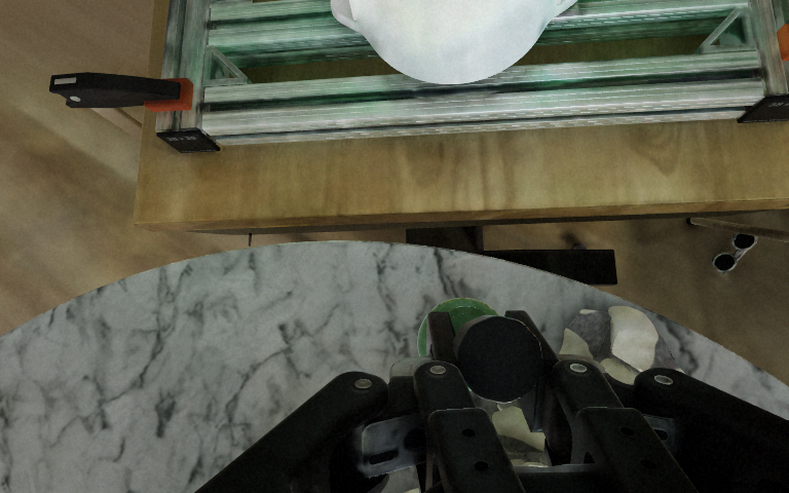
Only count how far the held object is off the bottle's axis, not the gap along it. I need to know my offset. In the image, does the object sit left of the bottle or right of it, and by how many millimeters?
Right of it, 6 mm
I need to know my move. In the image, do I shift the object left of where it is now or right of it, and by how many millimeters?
Left of it, 6 mm
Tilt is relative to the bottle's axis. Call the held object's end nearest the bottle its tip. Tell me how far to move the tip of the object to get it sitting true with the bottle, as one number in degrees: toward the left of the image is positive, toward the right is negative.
-7°
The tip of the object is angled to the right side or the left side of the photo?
It is angled to the left side.
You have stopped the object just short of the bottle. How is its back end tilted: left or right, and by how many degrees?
Right, 7°
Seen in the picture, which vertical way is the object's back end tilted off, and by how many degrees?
Down, 5°
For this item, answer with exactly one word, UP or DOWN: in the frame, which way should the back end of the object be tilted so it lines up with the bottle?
UP
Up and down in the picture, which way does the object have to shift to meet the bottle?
Up
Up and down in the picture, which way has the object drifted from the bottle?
Down
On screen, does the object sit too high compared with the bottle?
No
